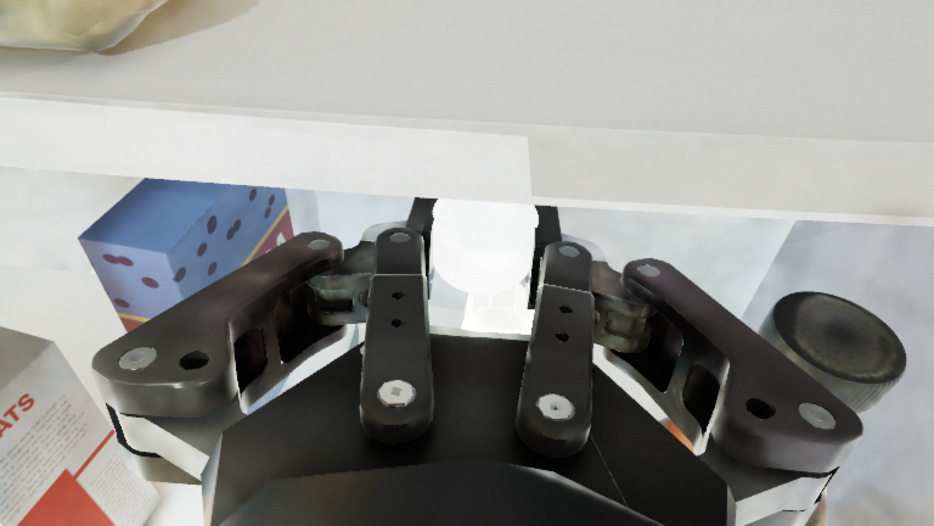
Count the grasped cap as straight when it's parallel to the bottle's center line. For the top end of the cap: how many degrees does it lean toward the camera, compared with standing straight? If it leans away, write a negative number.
+7°

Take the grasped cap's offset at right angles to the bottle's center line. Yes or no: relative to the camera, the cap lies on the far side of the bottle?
No

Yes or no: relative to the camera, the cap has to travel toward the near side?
No

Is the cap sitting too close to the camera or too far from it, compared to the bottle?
Too close

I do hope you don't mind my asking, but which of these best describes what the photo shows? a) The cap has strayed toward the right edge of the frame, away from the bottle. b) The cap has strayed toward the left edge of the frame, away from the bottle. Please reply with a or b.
b

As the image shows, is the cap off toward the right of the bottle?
No
